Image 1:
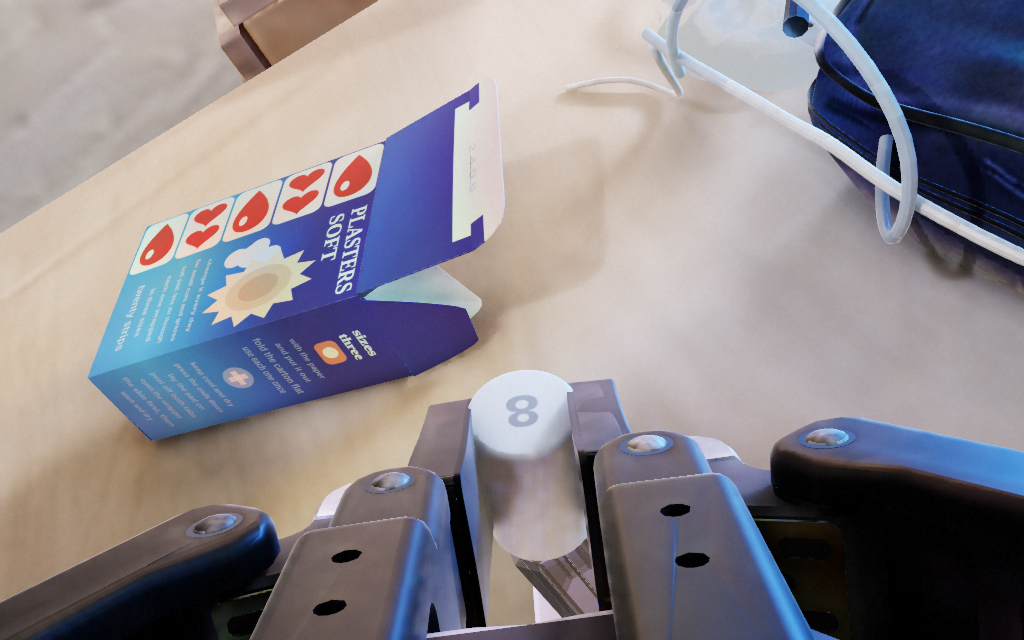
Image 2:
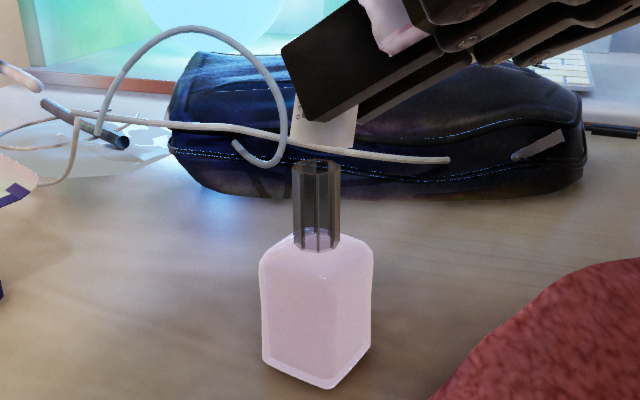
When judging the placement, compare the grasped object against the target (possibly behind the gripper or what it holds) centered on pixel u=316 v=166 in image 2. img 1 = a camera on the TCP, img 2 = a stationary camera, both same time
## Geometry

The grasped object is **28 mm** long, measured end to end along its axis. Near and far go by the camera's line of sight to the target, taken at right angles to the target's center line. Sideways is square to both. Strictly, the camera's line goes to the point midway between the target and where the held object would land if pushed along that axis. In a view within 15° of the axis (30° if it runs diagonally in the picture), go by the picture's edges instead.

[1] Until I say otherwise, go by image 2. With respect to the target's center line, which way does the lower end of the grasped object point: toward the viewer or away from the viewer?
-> toward
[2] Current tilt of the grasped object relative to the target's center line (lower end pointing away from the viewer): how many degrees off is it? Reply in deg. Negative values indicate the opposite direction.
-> -15
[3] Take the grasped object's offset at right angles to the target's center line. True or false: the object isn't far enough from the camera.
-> False
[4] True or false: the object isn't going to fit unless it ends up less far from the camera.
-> True
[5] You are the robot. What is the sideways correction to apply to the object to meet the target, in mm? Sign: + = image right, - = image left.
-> -1.3 mm
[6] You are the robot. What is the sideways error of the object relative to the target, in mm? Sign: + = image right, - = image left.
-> +1.3 mm
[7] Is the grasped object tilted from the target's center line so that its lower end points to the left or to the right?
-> left
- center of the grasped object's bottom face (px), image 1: (541, 514)
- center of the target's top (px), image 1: (541, 535)
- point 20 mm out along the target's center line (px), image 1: (492, 477)
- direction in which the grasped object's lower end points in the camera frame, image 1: [0.13, 0.70, 0.71]
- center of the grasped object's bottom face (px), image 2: (320, 143)
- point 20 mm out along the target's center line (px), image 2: (315, 96)
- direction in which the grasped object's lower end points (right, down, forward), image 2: [-0.14, 0.98, 0.15]
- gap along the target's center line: 6.1 mm
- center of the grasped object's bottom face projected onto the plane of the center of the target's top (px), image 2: (320, 163)
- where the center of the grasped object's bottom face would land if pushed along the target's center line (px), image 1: (555, 531)
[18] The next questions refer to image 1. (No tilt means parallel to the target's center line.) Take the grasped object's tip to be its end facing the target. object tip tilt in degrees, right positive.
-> -16
